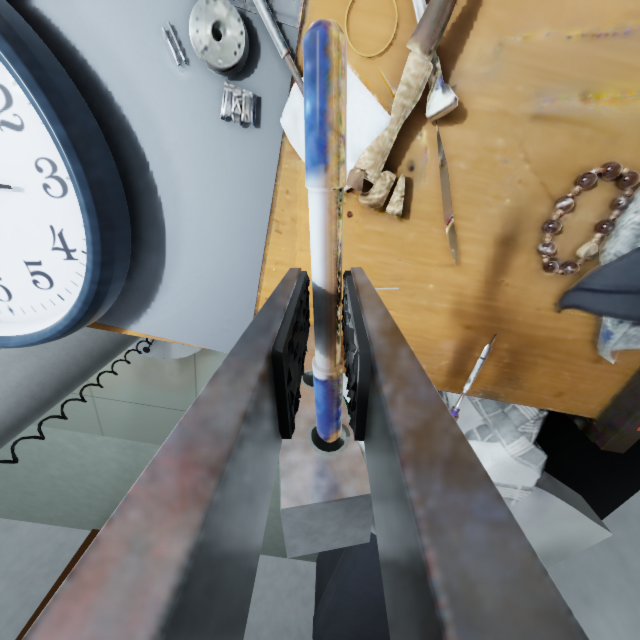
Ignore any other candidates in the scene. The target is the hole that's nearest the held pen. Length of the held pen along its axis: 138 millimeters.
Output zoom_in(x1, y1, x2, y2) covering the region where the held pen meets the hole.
zoom_in(270, 330, 410, 470)
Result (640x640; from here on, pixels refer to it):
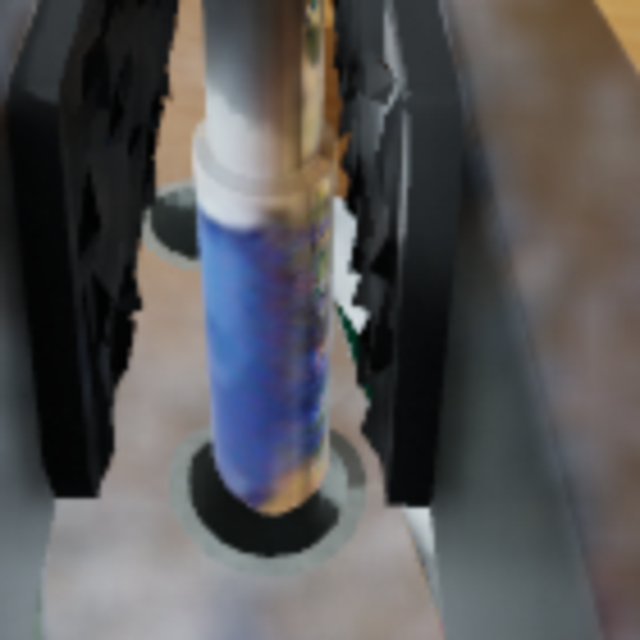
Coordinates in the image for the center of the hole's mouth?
(266, 483)
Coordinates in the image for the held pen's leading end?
(270, 480)
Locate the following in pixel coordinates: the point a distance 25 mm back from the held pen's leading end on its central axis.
(268, 316)
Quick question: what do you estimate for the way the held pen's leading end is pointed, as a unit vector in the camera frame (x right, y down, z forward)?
[0.03, 0.85, 0.52]
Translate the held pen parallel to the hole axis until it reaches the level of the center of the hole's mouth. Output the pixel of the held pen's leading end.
(270, 510)
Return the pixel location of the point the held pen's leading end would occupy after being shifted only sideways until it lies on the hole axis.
(265, 453)
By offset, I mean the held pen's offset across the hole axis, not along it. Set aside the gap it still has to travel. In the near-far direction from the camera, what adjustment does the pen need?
Move it farther from the camera.
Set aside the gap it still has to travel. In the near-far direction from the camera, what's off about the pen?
It's too near the camera.
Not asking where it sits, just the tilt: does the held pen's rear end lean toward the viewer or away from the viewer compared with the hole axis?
Toward
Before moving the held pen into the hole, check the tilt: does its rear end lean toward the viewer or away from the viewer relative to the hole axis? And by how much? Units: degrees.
5° toward
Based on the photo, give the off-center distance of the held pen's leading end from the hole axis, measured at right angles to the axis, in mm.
3.5
